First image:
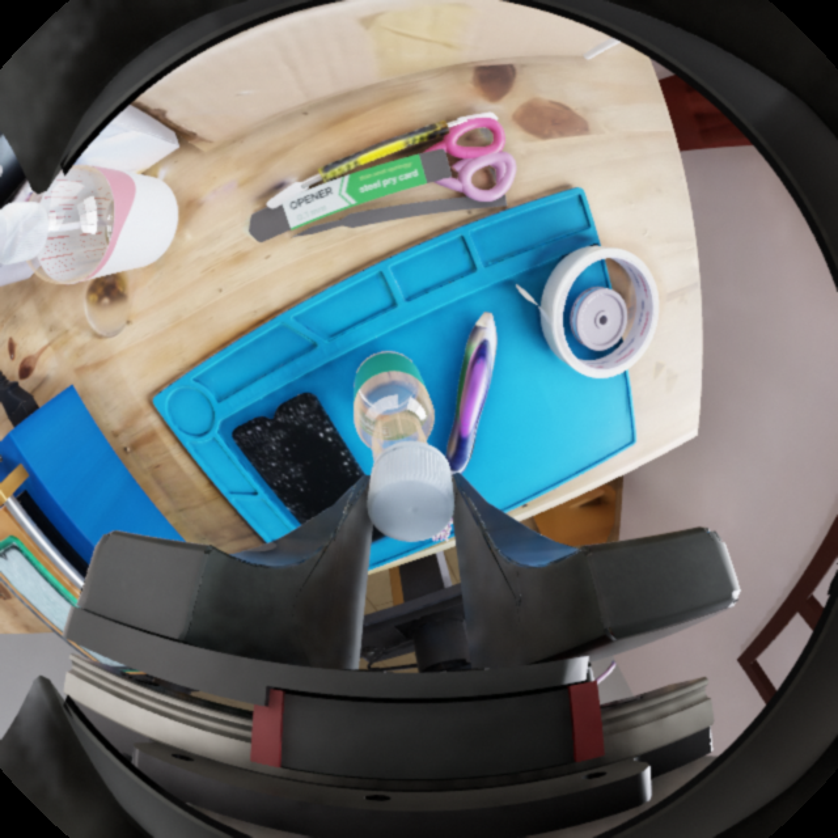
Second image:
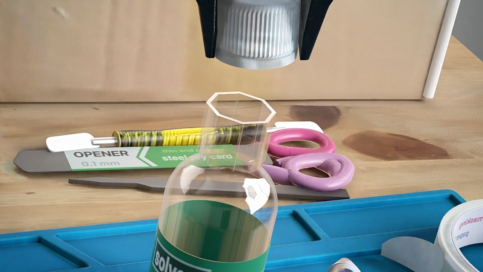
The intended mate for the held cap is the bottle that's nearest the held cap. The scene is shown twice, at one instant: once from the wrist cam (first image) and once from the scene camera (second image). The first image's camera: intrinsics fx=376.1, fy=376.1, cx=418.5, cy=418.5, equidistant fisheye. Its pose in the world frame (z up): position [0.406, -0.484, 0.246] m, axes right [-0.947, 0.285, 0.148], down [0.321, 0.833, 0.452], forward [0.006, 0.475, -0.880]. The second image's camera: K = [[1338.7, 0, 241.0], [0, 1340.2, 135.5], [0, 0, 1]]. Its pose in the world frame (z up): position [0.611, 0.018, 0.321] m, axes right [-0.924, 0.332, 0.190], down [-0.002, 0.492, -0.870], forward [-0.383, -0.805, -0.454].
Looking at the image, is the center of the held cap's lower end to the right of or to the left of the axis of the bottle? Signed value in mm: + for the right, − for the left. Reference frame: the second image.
0.5
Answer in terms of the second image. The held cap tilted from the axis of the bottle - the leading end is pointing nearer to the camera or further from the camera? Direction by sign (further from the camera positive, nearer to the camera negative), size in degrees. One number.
0
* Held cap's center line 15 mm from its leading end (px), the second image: [256, 14]
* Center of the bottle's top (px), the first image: [402, 457]
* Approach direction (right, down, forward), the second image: [-0.19, 0.87, 0.45]
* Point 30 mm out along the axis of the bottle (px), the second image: [256, 34]
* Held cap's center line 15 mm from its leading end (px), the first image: [410, 497]
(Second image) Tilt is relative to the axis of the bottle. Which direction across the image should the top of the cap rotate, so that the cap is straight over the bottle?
Right
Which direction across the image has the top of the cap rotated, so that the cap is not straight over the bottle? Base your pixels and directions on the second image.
Left
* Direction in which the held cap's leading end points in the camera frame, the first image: [-0.01, -0.43, 0.90]
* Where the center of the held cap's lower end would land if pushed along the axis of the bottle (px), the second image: [243, 101]
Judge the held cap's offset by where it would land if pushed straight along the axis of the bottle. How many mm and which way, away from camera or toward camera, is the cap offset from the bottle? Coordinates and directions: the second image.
5.1 mm away from the camera.
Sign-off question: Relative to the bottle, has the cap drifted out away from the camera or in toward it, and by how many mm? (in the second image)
Out away from the camera, 5.1 mm
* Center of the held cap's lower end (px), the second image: [254, 52]
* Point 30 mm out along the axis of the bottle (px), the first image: [411, 499]
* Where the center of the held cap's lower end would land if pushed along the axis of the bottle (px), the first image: [405, 448]
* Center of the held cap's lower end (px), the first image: [411, 475]
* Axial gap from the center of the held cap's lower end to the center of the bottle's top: 20.8 mm
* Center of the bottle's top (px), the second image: [241, 107]
